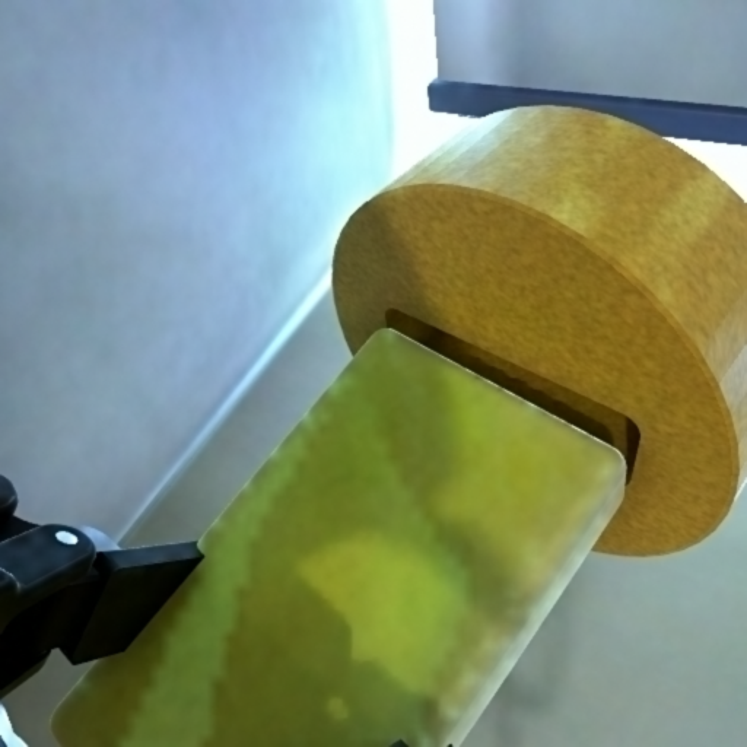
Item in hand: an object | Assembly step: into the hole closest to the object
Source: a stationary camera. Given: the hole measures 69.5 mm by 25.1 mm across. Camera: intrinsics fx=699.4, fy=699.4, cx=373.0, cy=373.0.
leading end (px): (499, 400)
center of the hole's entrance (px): (498, 392)
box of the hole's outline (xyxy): [382, 303, 643, 492]
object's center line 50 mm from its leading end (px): (367, 575)
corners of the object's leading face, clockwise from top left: (384, 320), (630, 450), (626, 489), (403, 364)
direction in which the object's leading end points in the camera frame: [0.62, -0.74, 0.27]
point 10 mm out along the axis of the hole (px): (474, 419)
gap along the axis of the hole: 3 mm
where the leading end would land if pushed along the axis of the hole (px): (507, 391)
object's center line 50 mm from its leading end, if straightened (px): (360, 556)

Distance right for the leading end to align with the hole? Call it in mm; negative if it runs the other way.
-1

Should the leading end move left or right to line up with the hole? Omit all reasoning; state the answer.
left

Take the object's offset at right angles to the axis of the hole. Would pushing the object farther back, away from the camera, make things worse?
No

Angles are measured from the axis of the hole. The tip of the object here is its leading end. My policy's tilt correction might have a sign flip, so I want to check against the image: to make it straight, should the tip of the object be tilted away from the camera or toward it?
The tip should be tilted away from the camera.

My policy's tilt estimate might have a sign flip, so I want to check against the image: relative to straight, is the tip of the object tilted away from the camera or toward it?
The tip is tilted toward the camera.

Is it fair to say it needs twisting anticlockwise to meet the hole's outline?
Yes

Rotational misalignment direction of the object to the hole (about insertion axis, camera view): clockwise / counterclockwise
clockwise
